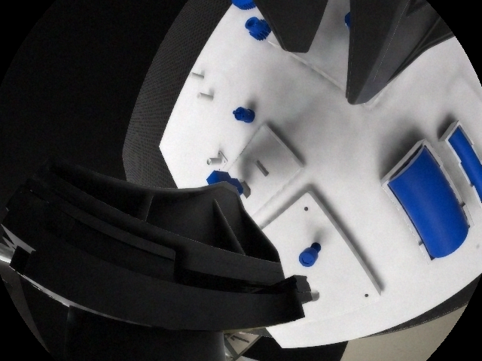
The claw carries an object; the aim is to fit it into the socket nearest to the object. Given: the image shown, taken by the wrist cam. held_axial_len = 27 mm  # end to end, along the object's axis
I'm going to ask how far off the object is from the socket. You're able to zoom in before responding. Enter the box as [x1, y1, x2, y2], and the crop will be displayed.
[200, 140, 300, 240]
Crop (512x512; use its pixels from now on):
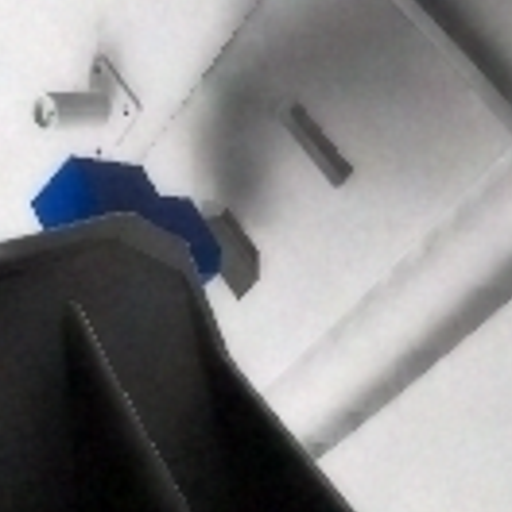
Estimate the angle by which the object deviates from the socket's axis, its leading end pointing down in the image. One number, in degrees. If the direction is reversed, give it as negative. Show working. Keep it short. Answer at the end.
Leading end at (190, 238)
10 mm back along its center line: (151, 236)
If it were straight, that would be at (149, 246)
The difference has a component of 9.6 px up in the image
At about 6.08 px/mm, that's 9.6 / 6.08 = 1.6 mm
Its rear end leans asin(1.6 / 10) = 9° that way, so its leading end points down in the image
So: +9
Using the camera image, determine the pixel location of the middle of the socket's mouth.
(224, 243)
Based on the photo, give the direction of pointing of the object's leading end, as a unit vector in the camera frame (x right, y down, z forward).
[0.62, 0.06, 0.78]
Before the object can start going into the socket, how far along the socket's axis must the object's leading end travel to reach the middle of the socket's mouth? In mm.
9.1 mm
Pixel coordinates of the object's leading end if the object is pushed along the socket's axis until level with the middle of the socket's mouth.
(224, 231)
